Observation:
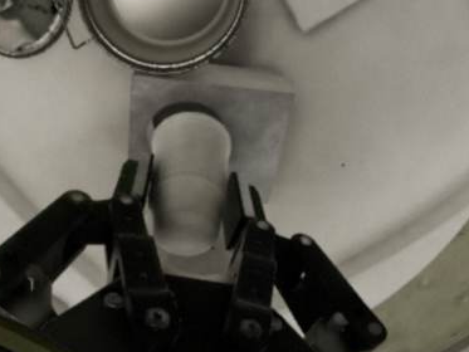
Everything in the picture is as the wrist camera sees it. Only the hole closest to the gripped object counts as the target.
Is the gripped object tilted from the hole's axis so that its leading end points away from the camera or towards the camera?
Towards
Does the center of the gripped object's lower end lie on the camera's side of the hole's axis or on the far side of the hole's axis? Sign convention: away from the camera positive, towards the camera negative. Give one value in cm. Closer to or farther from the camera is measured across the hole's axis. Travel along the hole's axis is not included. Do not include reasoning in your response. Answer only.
-0.5
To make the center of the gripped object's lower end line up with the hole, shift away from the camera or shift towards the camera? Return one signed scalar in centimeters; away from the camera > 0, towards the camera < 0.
0.5
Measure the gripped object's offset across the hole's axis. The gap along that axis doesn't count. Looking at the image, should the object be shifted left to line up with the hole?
Yes
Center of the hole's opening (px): (186, 137)
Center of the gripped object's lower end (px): (191, 145)
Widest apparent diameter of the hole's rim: 80 px
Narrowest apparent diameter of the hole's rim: 69 px
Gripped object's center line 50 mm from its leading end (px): (188, 206)
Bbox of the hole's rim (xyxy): [146, 101, 226, 170]
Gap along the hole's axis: 1.6 cm
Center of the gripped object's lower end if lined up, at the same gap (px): (185, 151)
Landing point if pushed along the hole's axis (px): (192, 131)
